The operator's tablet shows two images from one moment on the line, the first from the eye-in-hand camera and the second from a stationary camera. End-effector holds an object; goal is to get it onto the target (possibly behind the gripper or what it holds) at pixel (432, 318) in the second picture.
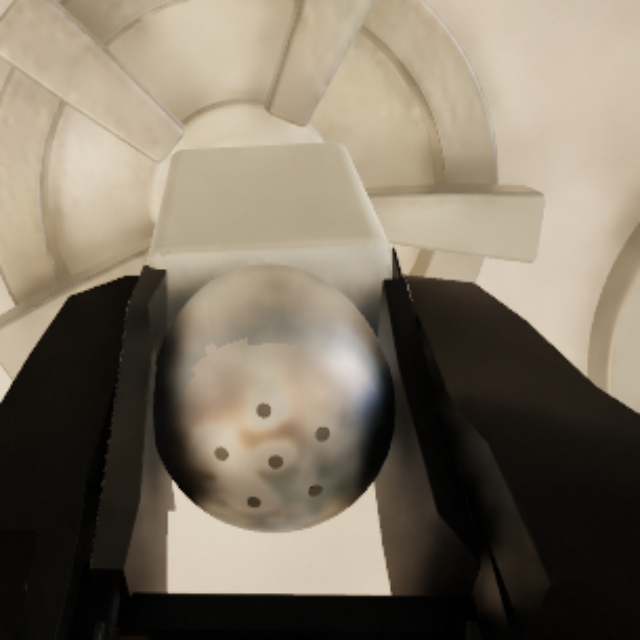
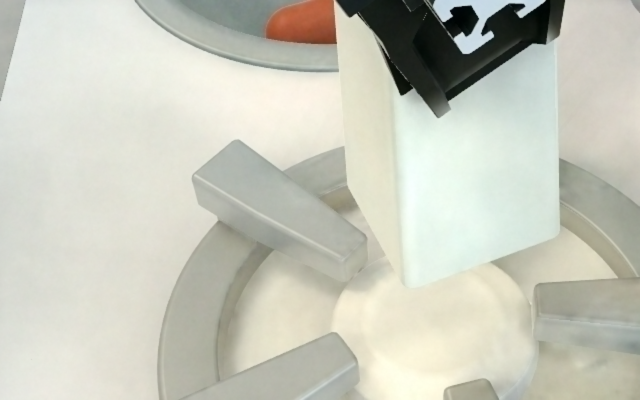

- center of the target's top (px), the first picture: (245, 202)
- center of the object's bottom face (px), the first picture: (261, 230)
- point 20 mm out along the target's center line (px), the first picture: (252, 223)
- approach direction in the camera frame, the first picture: [-0.04, -0.20, 0.98]
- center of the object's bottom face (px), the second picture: (449, 207)
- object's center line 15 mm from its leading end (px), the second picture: (447, 154)
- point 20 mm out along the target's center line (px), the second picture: (433, 265)
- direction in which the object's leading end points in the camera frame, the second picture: [0.12, 0.69, 0.71]
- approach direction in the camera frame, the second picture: [0.08, 0.65, 0.75]
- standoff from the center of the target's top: 39 mm
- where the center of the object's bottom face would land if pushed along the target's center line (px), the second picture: (446, 315)
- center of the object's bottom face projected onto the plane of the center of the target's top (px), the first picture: (247, 189)
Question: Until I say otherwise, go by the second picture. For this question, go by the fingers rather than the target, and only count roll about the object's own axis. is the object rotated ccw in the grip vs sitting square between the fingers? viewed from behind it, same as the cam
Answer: yes
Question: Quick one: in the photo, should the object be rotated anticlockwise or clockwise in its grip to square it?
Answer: It should be rotated clockwise in its grip.
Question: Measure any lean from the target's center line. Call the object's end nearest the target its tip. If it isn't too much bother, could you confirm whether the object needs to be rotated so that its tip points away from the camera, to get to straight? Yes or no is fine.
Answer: Yes
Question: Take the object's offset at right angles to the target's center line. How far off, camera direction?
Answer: 1 mm too far from the camera.
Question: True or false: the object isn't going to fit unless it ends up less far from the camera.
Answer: True
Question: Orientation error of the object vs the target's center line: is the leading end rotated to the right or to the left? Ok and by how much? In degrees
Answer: right, 3°
